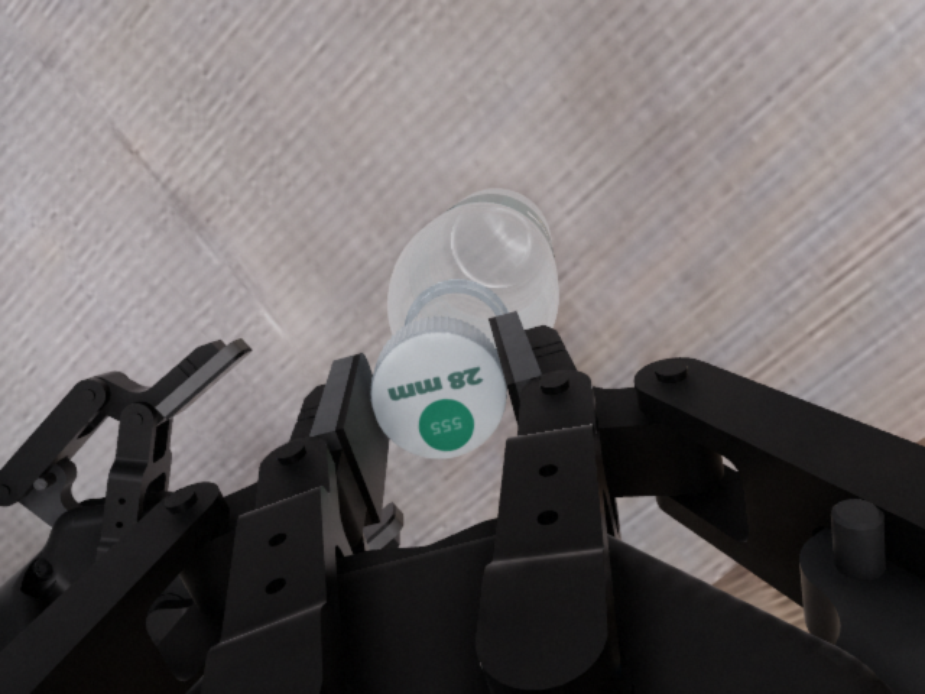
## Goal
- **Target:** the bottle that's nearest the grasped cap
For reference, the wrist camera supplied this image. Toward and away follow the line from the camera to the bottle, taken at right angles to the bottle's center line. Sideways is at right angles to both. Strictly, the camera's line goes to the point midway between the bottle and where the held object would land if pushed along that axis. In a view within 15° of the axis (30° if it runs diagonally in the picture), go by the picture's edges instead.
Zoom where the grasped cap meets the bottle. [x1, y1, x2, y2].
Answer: [330, 230, 540, 440]
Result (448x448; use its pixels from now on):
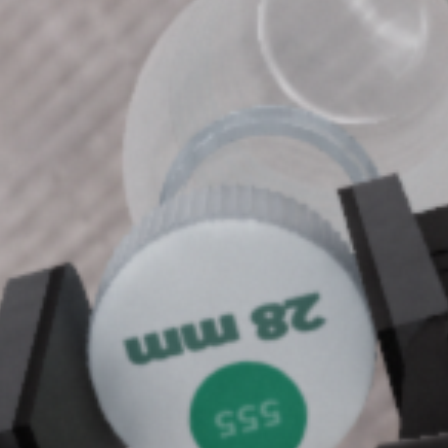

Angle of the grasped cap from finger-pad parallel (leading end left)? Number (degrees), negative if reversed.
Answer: 0

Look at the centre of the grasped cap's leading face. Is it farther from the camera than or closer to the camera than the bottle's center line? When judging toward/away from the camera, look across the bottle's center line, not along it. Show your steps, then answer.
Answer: Leading end at (233, 318), bottle at (259, 256)
Gap along the axis ≈ 20.7 mm
Pushed straight on, it lands at (256, 270)
Its miss has a component of 13.8 px farther from the camera
Scale that way ≈ 7.64 px/mm
Offset = 13.8 / 7.64 = 1.8 mm
Answer: Farther

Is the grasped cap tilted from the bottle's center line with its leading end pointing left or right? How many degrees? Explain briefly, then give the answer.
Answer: Leading end at (233, 318)
10 mm back along its center line: (231, 345)
If it were straight, that would be at (220, 346)
The difference has a component of 10.1 px right
At about 9.45 px/mm, that's 10.1 / 9.45 = 1.1 mm
Its back end leans asin(1.1 / 10) = 6° that way, so its leading end points left
Answer: Left, 6 degrees
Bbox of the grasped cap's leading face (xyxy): [96, 183, 370, 447]
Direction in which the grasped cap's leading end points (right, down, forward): [-0.01, -0.24, 0.97]
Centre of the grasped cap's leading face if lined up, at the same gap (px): (237, 302)
